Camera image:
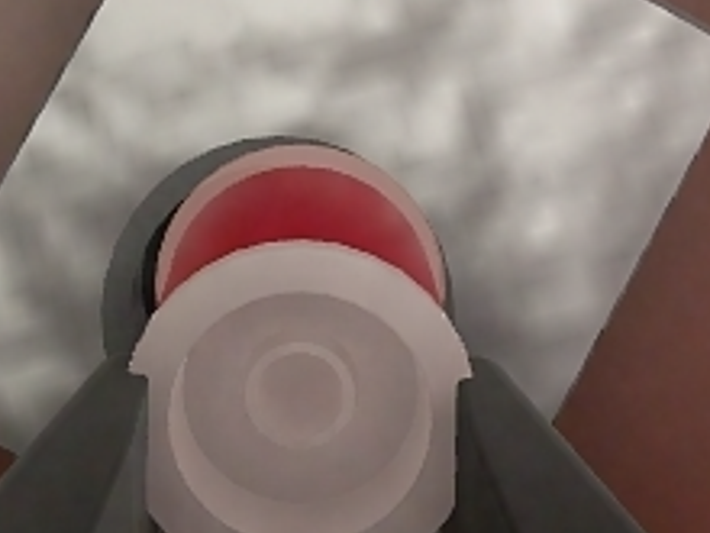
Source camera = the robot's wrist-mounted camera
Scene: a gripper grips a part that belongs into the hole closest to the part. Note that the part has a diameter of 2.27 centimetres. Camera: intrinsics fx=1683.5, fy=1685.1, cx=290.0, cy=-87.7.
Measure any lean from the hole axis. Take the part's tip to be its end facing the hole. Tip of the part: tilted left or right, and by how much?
Right by 2°
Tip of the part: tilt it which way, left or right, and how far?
2° to the left
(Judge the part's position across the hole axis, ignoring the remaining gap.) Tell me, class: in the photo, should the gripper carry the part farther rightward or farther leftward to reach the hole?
It should carry it farther leftward.
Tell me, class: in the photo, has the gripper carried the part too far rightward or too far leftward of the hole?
It has carried it too far rightward.
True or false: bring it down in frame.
True
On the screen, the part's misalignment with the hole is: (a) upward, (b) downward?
(a) upward
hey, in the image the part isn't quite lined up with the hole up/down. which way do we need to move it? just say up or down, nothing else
down
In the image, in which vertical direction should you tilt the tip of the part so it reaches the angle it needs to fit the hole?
Down
